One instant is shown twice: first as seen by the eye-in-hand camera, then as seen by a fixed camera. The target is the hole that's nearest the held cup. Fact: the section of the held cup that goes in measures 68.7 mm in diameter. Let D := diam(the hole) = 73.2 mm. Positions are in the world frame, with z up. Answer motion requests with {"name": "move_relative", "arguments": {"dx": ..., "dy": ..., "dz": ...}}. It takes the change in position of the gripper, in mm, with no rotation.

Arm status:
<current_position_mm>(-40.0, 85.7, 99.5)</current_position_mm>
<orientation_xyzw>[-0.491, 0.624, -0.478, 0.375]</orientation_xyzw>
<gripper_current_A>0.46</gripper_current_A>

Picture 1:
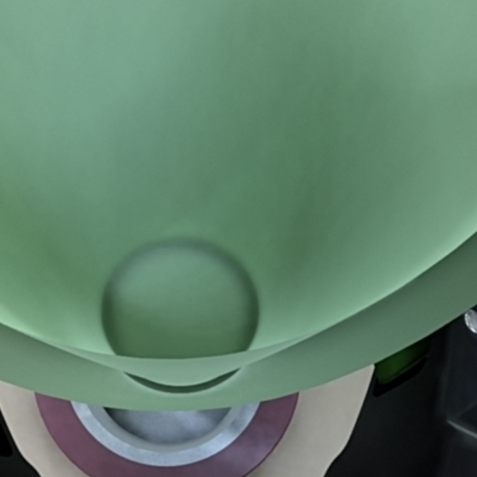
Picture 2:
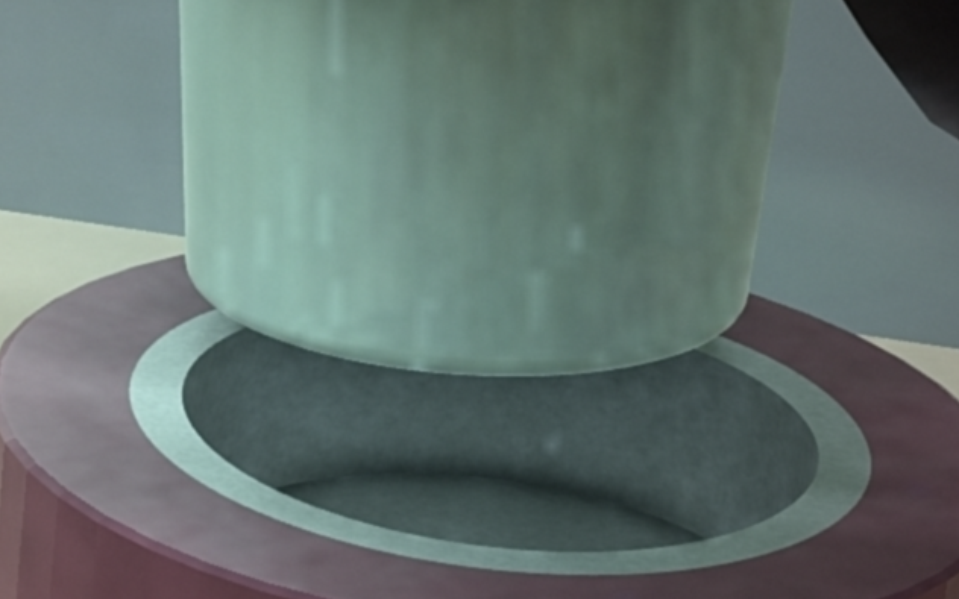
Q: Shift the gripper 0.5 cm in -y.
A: {"name": "move_relative", "arguments": {"dx": 0.0, "dy": -5.0, "dz": 0.0}}
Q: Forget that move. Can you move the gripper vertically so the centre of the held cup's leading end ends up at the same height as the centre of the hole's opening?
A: {"name": "move_relative", "arguments": {"dx": 0.0, "dy": 0.0, "dz": -6.9}}
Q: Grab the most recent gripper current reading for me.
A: 0.46 A
